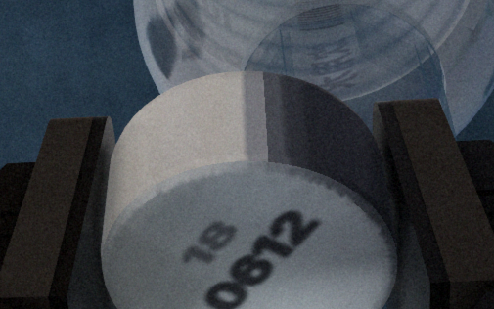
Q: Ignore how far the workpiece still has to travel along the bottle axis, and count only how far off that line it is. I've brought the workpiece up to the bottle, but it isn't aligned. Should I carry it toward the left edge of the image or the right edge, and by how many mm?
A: The right edge, 12.5 mm
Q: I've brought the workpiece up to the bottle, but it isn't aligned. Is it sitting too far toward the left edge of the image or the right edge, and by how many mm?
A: The left edge, 12.5 mm
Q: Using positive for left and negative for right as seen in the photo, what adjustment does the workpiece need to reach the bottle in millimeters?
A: -12.5 mm
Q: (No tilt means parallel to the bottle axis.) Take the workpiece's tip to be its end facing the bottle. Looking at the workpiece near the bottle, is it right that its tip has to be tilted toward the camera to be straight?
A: No
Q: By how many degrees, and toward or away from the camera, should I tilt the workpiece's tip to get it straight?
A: 11 degrees, away from the camera.
